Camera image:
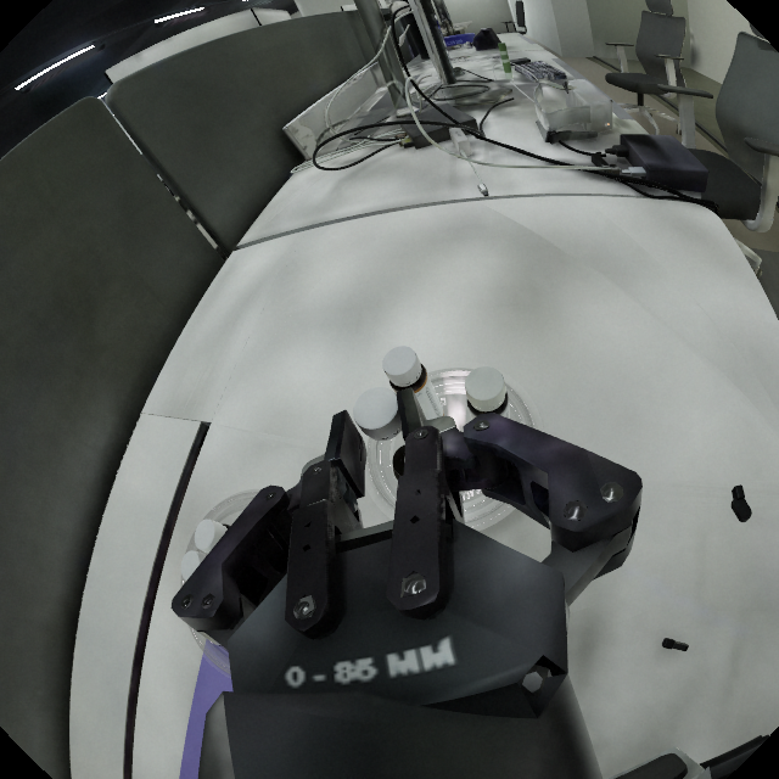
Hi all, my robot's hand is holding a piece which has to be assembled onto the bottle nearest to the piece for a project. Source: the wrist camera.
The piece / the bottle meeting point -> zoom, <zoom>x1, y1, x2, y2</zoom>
<zoom>330, 380, 460, 510</zoom>
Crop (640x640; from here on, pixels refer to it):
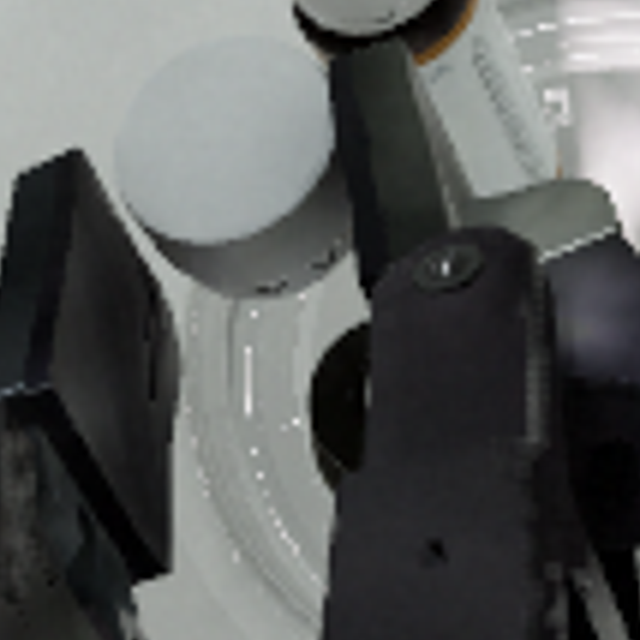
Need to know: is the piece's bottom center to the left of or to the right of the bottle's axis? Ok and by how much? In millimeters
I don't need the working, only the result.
3.2 mm left
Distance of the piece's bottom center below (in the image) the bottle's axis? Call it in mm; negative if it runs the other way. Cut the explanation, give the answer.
-9.4
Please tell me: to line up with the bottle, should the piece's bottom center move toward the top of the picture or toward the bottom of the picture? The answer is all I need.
Down
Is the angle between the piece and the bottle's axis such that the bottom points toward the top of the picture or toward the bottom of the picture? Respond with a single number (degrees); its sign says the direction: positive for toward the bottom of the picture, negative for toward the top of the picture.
0
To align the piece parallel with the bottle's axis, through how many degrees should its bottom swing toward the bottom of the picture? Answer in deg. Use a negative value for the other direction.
0
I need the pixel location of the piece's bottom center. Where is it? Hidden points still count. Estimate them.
(269, 201)
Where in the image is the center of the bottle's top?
(388, 392)
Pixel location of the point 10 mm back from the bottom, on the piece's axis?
(235, 153)
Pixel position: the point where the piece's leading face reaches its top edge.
(269, 107)
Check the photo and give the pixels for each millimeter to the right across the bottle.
9.2
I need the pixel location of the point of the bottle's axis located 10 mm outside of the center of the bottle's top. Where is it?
(361, 359)
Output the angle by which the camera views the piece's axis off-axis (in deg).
32
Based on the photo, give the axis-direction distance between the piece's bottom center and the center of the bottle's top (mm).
28.8
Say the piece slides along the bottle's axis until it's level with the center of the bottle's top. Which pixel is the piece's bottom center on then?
(358, 315)
